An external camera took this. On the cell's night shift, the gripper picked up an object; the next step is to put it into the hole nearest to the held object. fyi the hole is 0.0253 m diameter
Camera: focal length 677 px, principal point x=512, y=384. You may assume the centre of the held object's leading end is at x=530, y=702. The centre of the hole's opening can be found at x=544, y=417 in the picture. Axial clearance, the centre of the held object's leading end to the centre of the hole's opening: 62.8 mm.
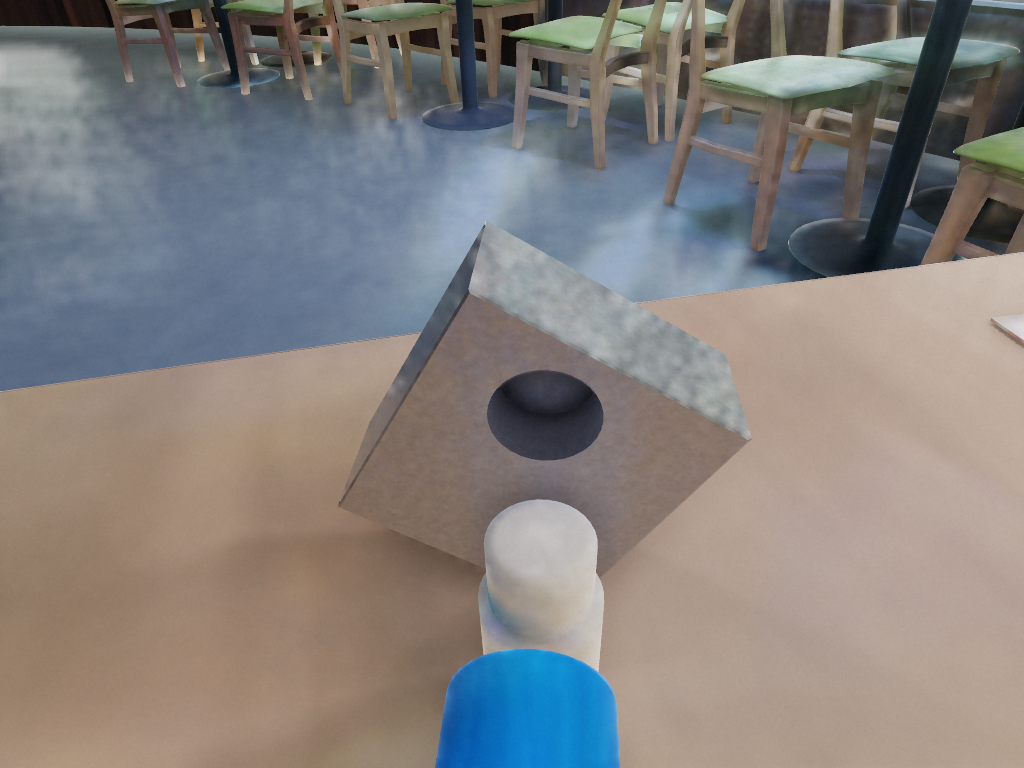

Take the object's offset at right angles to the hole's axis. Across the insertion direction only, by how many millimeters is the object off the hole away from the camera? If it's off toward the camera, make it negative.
+2 mm
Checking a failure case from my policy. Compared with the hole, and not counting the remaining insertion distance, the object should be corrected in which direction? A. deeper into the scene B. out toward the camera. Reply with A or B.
B
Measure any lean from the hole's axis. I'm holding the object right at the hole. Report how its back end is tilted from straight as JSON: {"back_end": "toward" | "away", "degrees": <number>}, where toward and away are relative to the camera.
{"back_end": "toward", "degrees": 4}
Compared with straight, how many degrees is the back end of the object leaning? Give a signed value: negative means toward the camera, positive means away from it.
-4°
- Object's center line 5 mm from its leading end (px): x=529, y=735
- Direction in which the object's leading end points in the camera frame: [0.07, -0.54, 0.84]
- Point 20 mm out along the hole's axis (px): x=541, y=483
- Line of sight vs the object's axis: 58 deg
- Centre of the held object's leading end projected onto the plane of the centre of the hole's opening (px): x=546, y=424
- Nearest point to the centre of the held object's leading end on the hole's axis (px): x=528, y=695
